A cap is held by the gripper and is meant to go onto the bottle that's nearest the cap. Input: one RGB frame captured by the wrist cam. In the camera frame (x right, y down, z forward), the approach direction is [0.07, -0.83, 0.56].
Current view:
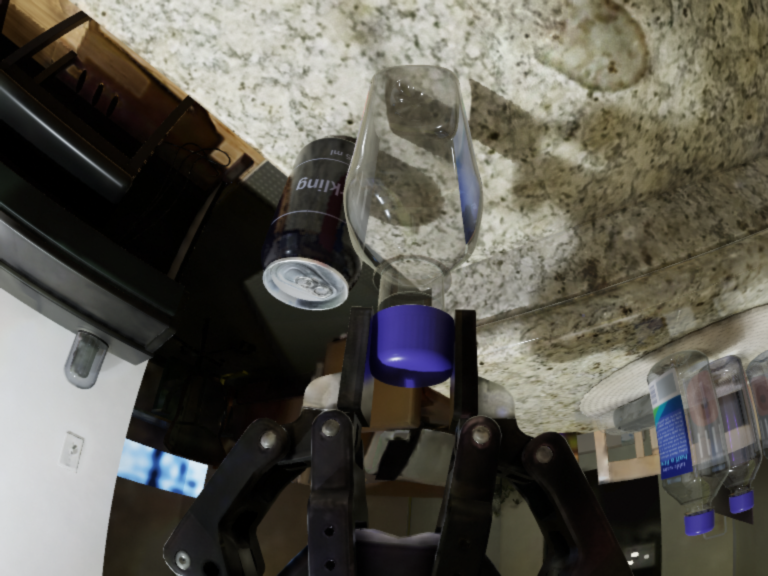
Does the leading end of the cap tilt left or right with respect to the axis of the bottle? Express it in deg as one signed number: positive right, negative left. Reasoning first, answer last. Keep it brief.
Leading end at (412, 325)
20 mm back along its center line: (411, 377)
If it were straight, that would be at (410, 376)
The difference has a component of 0.6 px right
At about 2.94 px/mm, that's 0.6 / 2.94 = 0.2 mm
Its back end leans asin(0.2 / 20) = 1° that way, so its leading end points left
So: -1
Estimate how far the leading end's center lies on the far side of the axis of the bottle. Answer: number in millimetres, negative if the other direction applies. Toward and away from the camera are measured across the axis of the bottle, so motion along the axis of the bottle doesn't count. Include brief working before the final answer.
Leading end at (412, 325), bottle at (411, 312)
Gap along the axis ≈ 6.6 mm
Pushed straight on, it lands at (413, 309)
Its miss has a component of 2.3 px toward the camera
Scale that way ≈ 1.36 px/mm
Offset = 2.3 / 1.36 = 1.7 mm
So: -1.7
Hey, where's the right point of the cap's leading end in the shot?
(455, 326)
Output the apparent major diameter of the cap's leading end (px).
86 px
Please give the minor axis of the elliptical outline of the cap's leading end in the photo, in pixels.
40 px
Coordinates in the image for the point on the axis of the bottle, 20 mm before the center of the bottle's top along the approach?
(409, 360)
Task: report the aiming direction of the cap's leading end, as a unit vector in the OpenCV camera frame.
[0.06, -0.84, 0.55]
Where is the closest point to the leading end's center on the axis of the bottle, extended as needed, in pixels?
(410, 327)
